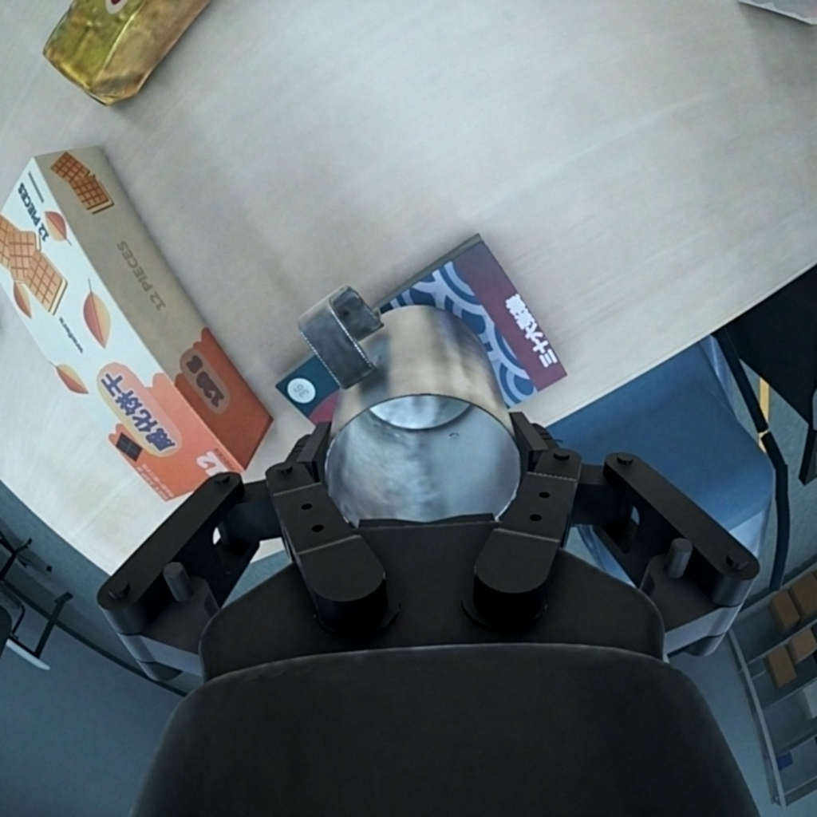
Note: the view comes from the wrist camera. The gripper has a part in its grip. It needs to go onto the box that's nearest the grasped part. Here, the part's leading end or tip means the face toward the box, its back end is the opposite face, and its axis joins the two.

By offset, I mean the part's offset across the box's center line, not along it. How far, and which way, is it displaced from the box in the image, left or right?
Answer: 1 mm left
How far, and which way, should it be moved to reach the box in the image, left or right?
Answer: 1 mm right
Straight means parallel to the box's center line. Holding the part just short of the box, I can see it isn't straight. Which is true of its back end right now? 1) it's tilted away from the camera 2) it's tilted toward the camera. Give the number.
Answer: 2
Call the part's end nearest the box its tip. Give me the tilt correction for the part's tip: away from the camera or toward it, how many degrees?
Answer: Toward the camera, 5°
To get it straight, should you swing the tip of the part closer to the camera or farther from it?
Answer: closer
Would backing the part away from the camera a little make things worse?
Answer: No
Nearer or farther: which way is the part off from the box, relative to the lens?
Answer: Nearer
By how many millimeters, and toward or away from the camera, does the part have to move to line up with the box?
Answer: 19 mm away from the camera.
